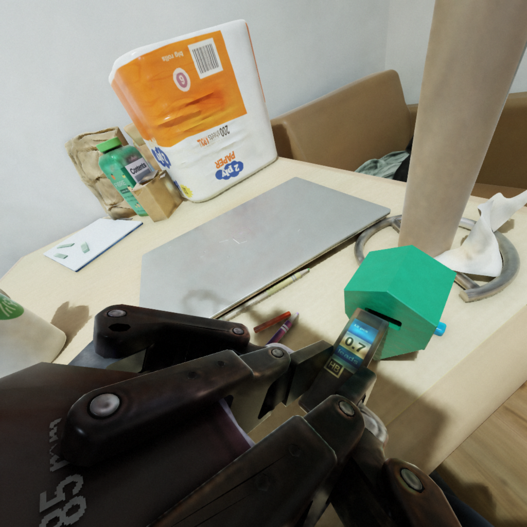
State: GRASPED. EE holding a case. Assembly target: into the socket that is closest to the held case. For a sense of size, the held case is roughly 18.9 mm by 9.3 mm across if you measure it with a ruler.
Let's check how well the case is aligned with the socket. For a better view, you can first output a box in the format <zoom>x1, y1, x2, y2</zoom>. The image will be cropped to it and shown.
<zoom>310, 290, 460, 440</zoom>
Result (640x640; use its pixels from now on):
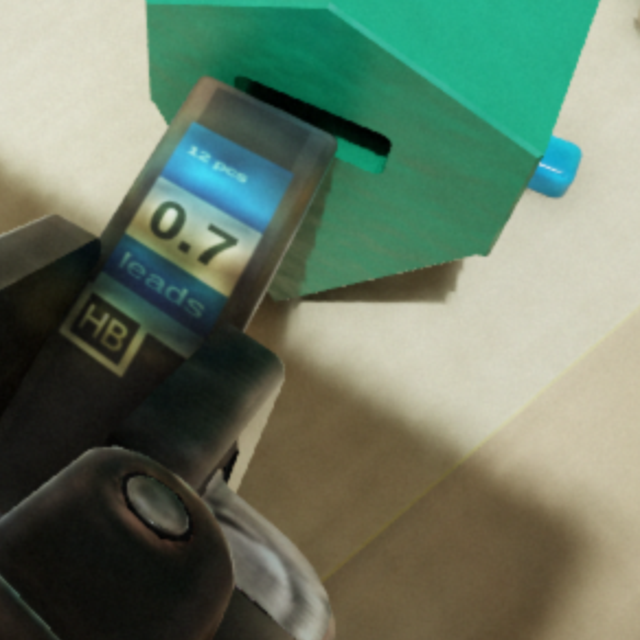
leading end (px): (265, 116)
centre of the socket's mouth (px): (306, 123)
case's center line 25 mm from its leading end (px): (183, 259)
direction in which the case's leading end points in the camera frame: [0.65, -0.65, 0.40]
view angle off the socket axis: 59 deg
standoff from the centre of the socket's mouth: 1 mm
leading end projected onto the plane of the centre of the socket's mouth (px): (267, 112)
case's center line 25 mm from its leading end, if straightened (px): (186, 259)
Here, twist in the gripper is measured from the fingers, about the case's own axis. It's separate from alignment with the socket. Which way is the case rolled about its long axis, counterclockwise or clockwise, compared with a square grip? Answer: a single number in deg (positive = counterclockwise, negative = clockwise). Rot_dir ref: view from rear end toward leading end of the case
-5
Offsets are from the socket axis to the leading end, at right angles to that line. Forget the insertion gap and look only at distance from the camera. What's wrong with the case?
Too far from the camera.
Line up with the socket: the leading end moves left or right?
right
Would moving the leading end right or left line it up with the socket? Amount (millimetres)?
5 mm right
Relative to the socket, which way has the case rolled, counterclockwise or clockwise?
clockwise
